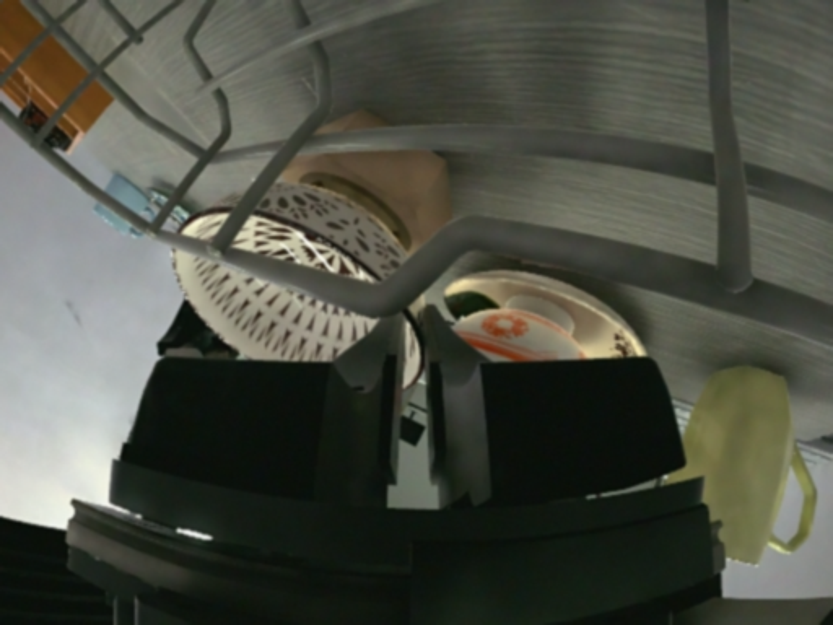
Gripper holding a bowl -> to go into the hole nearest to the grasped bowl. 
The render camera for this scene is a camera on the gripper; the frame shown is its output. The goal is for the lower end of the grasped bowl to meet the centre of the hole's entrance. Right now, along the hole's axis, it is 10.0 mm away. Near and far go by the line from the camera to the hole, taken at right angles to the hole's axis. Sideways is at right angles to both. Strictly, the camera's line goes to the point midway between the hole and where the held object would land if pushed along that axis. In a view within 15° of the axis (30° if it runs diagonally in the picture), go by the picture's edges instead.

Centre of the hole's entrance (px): (352, 217)
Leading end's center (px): (341, 231)
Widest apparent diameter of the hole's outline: 107 px
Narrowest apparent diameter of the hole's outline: 43 px
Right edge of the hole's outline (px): (397, 246)
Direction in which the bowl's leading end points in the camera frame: [0.26, -0.76, 0.60]
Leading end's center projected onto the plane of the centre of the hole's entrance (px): (352, 216)
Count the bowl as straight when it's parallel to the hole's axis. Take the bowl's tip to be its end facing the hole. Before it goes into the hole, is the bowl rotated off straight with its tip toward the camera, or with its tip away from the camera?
It's rotated with its tip away from the camera.
